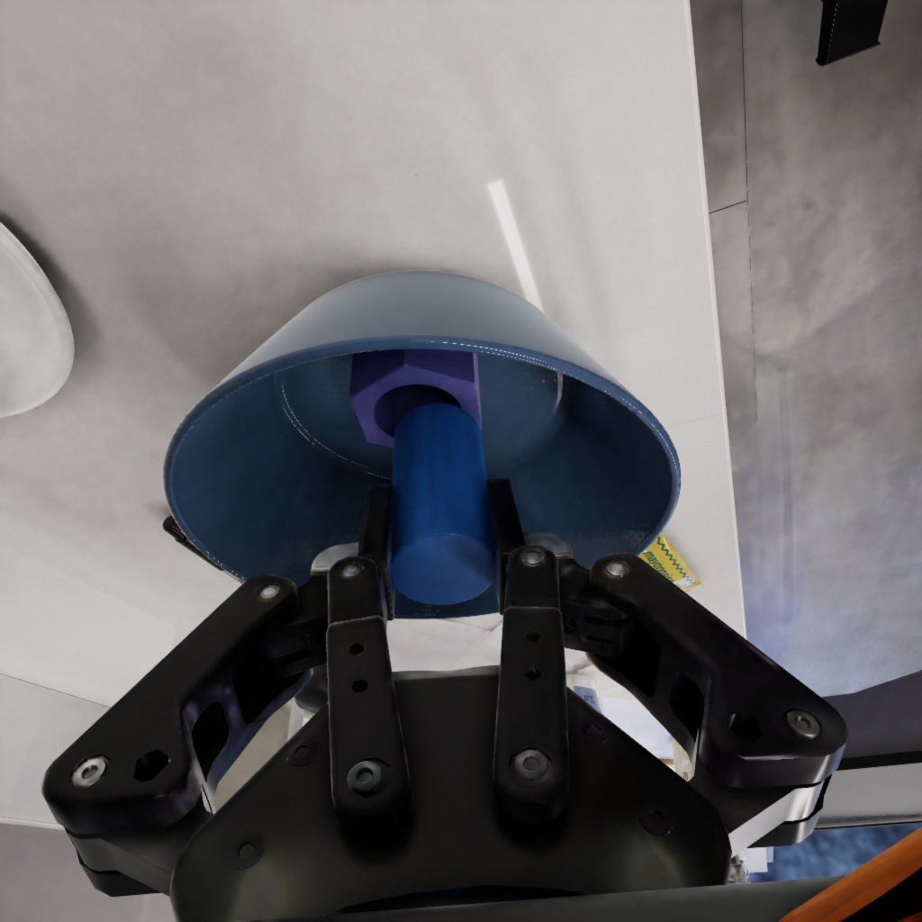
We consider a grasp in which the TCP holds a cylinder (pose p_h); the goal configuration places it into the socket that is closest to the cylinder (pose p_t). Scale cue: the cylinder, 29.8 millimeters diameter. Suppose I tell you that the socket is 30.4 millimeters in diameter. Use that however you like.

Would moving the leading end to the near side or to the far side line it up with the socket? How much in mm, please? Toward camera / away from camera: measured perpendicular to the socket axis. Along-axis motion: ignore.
5 mm to the near side
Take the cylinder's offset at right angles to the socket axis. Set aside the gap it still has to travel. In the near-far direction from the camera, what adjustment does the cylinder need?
Move it nearer the camera.
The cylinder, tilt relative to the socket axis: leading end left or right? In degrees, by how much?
1° left
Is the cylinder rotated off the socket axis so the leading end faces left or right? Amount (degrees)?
1° left
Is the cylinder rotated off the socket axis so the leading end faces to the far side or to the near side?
Far side
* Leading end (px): (437, 437)
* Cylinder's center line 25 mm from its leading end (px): (439, 486)
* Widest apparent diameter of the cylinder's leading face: 87 px
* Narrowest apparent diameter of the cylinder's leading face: 68 px
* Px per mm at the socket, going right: 2.9
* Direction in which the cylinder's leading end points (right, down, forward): [-0.06, -0.64, 0.77]
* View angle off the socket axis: 50°
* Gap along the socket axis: 6 mm
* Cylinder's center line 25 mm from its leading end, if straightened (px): (438, 499)
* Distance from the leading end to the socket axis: 9 mm
